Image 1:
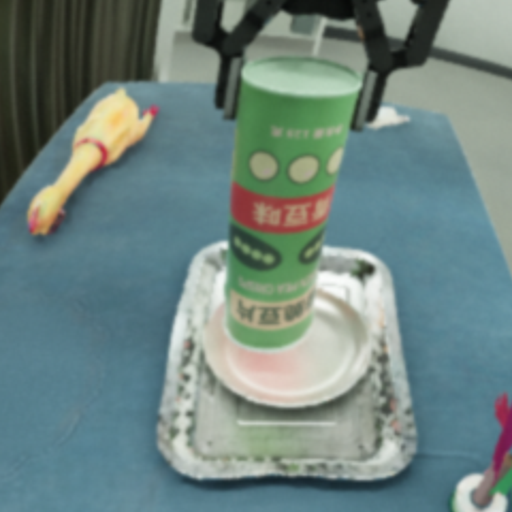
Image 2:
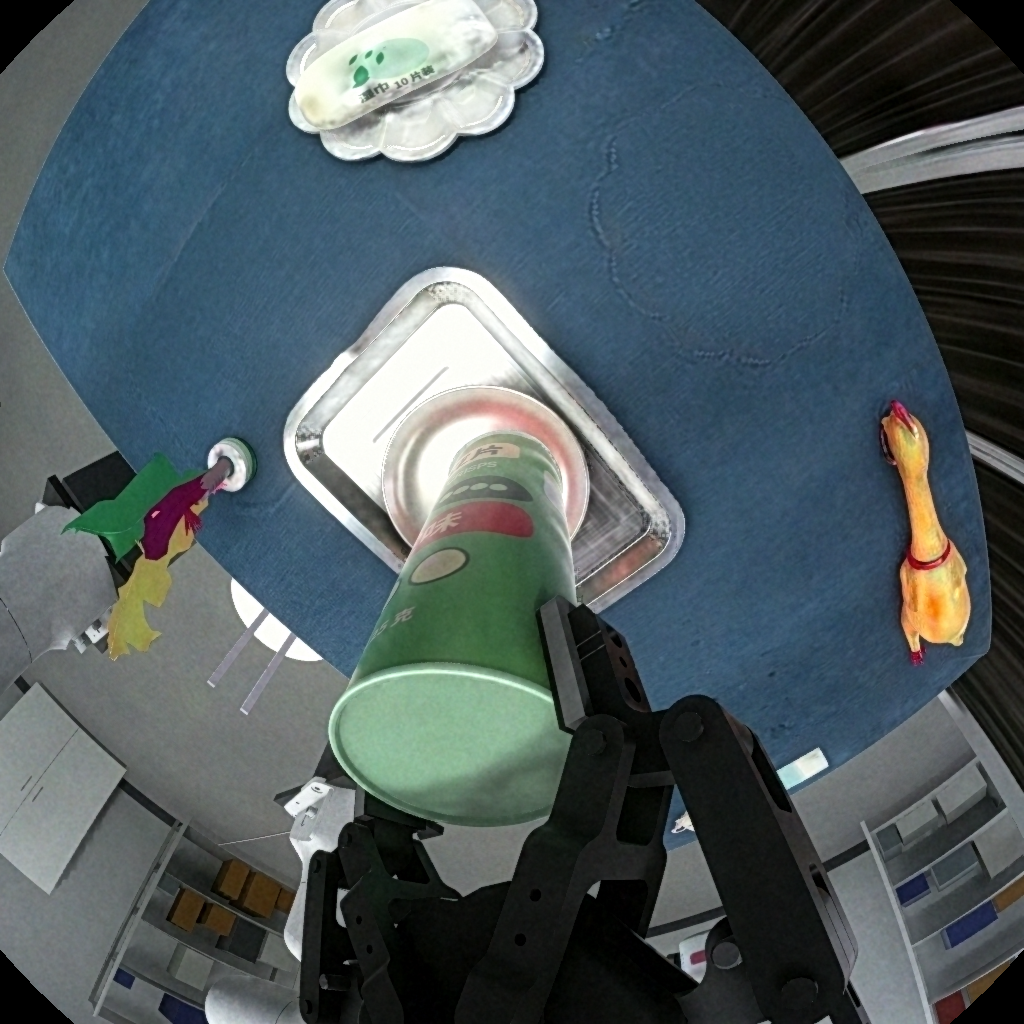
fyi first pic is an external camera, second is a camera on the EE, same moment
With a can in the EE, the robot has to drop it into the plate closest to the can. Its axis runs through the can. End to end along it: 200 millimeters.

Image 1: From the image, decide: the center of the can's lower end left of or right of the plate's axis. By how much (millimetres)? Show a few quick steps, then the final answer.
Leading end at (267, 322), plate at (288, 337)
Gap along the axis ≈ 11.5 mm
Pushed straight in, it lands at (266, 332)
Its miss has a component of 22.0 px left
Scale that way ≈ 1.22 px/mm
Offset = 22.0 / 1.22 = 18.0 mm
Answer: left, 18.0 mm

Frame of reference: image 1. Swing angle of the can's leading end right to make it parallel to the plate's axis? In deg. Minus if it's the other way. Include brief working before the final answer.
Leading end at (267, 322)
50 mm back along its center line: (272, 272)
If it were straight, that would be at (273, 272)
The difference has a component of 1.5 px left
At about 1.36 px/mm, that's 1.5 / 1.36 = 1.1 mm
Its tail end leans asin(1.1 / 50) = 1° that way, so its leading end points right
Answer: -1
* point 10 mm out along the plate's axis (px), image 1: (289, 328)
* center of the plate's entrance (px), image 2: (482, 490)
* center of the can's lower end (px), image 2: (505, 485)
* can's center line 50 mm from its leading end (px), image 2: (499, 518)
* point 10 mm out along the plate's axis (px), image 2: (480, 496)
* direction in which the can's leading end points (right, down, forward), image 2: [0.04, -0.40, 0.91]
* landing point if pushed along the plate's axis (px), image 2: (506, 478)

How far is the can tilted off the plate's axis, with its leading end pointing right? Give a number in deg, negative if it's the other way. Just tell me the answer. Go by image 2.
-1
